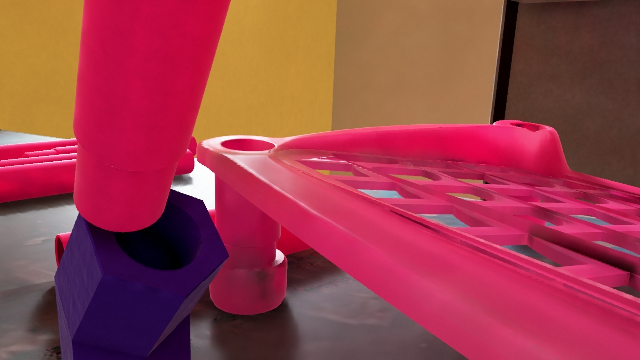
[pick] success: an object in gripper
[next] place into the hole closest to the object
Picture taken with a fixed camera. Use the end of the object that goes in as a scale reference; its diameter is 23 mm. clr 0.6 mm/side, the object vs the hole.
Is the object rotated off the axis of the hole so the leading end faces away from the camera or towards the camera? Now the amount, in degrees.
Away, 3°
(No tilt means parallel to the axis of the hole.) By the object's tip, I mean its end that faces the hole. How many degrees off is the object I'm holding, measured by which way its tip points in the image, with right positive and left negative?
8°
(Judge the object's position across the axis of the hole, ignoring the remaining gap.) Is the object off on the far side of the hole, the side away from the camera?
Yes
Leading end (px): [120, 199]
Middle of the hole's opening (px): [159, 232]
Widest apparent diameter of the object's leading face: 92 px
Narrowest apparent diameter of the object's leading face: 65 px
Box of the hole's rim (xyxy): [113, 198, 202, 270]
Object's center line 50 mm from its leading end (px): [151, 38]
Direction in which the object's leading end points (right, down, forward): [-0.37, 0.68, 0.64]
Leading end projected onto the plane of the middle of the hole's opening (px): [116, 209]
